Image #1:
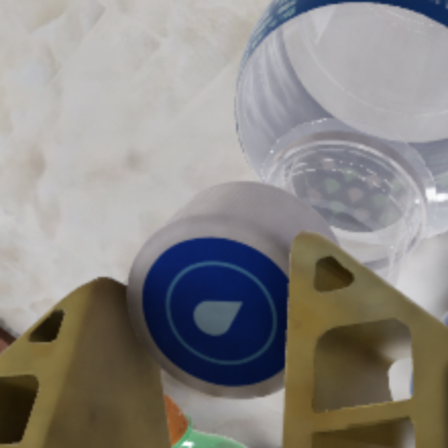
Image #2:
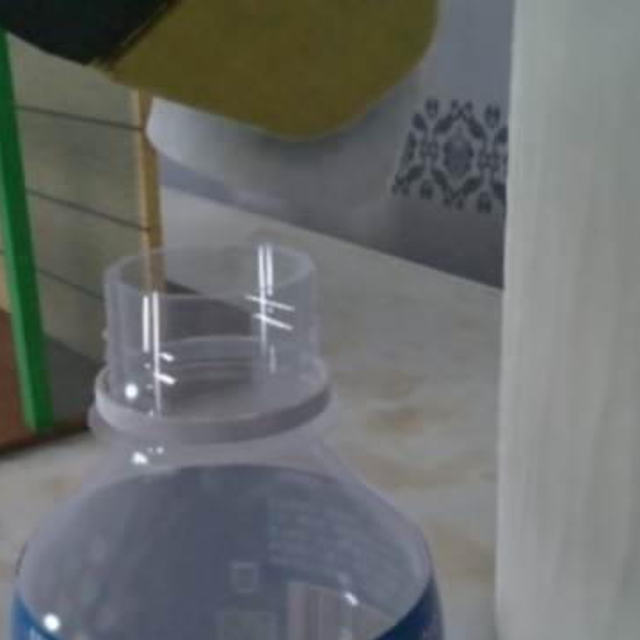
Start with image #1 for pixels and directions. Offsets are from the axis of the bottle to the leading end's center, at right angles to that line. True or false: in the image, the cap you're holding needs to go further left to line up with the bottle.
False
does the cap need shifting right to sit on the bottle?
yes
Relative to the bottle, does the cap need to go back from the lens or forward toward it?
Back from the lens, 2 mm.
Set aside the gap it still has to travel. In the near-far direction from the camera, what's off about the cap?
It's too near the camera.
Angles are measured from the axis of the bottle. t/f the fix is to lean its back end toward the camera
false
